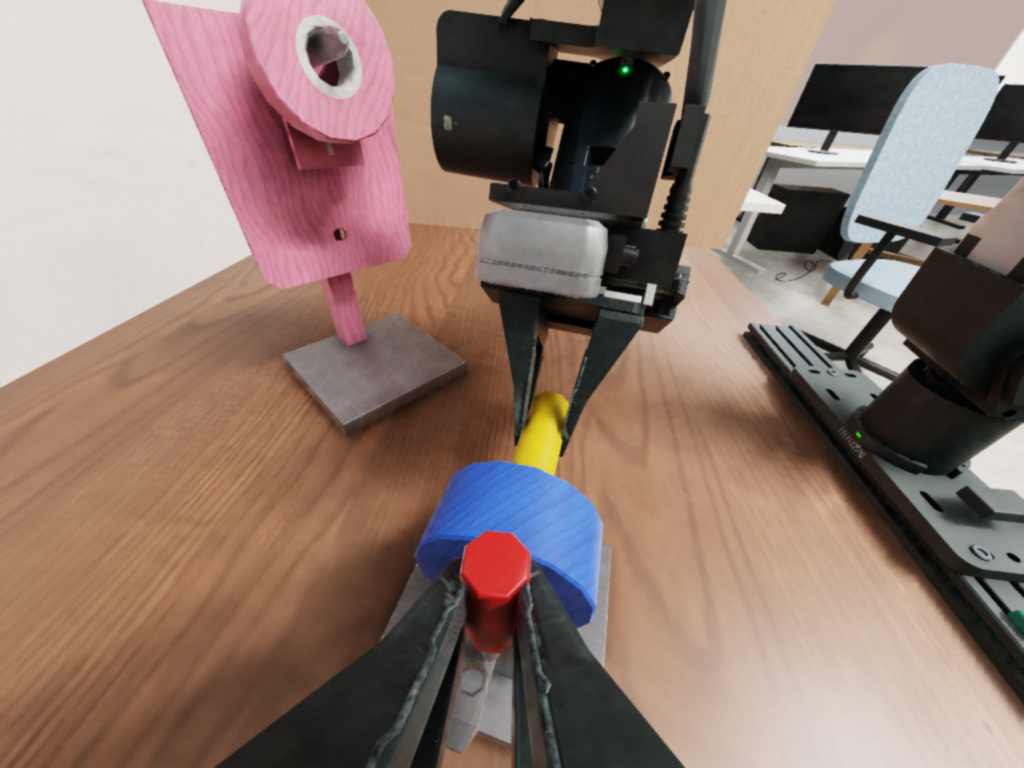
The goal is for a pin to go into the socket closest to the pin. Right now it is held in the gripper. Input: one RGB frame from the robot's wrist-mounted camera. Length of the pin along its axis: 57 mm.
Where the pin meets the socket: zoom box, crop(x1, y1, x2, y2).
crop(420, 600, 530, 710)
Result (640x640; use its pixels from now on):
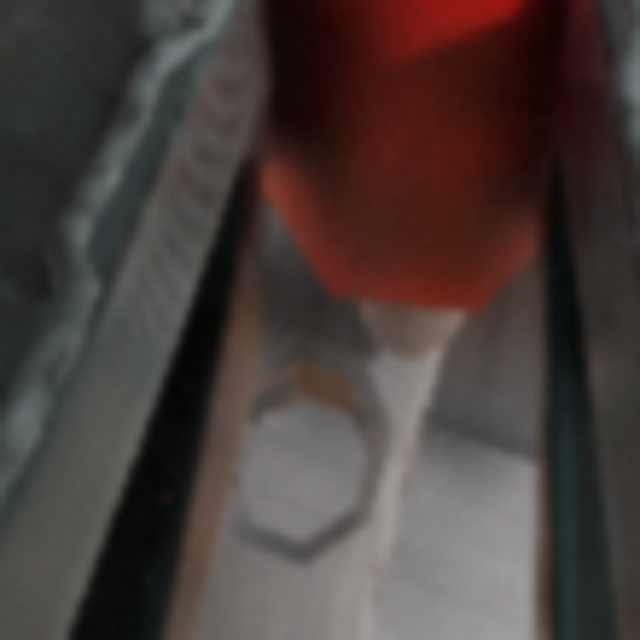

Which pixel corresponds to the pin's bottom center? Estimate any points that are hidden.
(410,333)

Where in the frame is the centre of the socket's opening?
(302,443)

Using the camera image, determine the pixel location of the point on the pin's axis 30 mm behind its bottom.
(425,87)

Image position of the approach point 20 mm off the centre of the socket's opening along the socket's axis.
(294,351)

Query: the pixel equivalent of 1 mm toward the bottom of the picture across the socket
24.4

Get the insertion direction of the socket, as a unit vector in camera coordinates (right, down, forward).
[-0.06, 0.76, 0.65]

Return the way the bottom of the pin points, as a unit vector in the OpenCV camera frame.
[-0.06, 0.82, 0.57]

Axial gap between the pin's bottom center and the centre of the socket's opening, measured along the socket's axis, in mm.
Hard to tell when looking along the axis: about 0 to 8 mm. A look from the side would help.

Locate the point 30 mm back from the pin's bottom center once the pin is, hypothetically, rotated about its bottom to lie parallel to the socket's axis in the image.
(422,162)

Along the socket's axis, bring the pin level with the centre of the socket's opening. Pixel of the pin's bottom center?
(409,349)

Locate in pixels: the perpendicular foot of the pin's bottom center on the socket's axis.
(300,429)

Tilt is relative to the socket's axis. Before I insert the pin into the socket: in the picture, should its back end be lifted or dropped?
Dropped

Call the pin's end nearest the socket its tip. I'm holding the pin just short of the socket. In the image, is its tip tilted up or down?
Down

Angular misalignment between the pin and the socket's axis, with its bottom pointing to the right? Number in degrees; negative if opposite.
0

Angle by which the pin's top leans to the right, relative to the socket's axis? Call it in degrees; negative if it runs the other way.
0

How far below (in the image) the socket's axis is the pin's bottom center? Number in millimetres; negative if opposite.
-4

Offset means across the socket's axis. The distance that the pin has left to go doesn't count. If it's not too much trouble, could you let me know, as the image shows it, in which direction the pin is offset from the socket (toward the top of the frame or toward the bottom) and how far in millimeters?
Toward the top of the frame, 4 mm

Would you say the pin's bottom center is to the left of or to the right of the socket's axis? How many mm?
right, 6 mm
